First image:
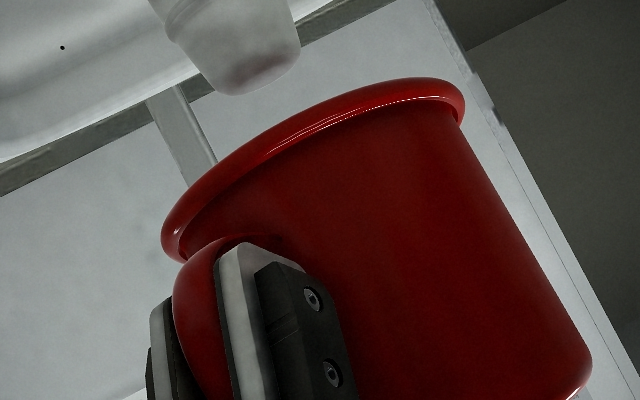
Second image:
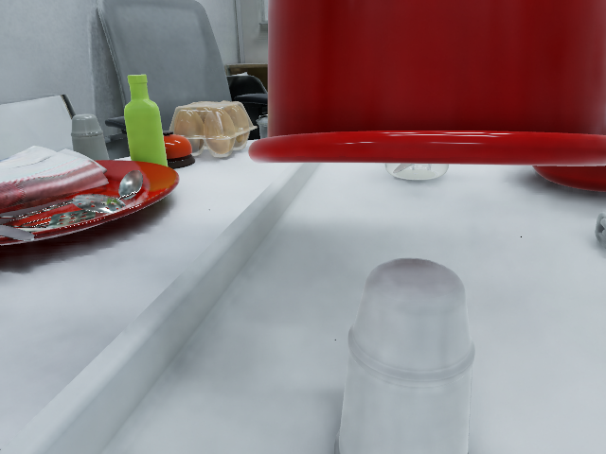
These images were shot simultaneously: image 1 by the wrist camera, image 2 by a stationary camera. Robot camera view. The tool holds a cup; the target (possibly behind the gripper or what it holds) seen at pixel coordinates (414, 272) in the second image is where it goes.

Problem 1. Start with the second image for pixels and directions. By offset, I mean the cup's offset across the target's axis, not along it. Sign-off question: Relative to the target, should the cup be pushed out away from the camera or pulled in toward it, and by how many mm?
In toward the camera, 3.4 mm

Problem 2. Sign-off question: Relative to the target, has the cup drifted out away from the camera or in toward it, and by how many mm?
Out away from the camera, 3.4 mm

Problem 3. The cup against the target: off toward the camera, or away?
away

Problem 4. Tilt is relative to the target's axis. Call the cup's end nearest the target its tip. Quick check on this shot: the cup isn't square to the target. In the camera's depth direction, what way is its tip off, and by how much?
Toward the camera, 13°

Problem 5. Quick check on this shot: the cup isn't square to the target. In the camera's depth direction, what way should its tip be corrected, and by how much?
Away from the camera, 13°

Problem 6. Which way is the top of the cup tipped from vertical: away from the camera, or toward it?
away
